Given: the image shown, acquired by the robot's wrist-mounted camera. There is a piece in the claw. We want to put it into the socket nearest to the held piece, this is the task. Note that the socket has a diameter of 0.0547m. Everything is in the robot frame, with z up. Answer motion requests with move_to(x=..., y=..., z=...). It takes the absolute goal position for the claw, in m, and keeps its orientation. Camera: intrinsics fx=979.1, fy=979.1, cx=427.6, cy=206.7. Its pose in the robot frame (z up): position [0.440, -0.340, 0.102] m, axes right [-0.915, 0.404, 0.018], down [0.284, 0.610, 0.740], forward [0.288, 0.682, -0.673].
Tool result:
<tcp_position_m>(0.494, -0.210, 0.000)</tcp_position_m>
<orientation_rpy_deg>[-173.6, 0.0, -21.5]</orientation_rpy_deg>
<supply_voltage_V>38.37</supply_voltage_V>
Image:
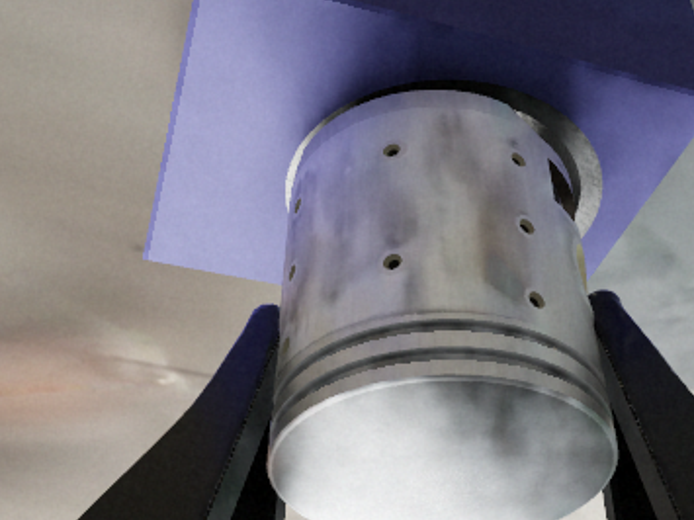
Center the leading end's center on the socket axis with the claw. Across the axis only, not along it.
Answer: move_to(x=0.494, y=-0.204, z=0.000)
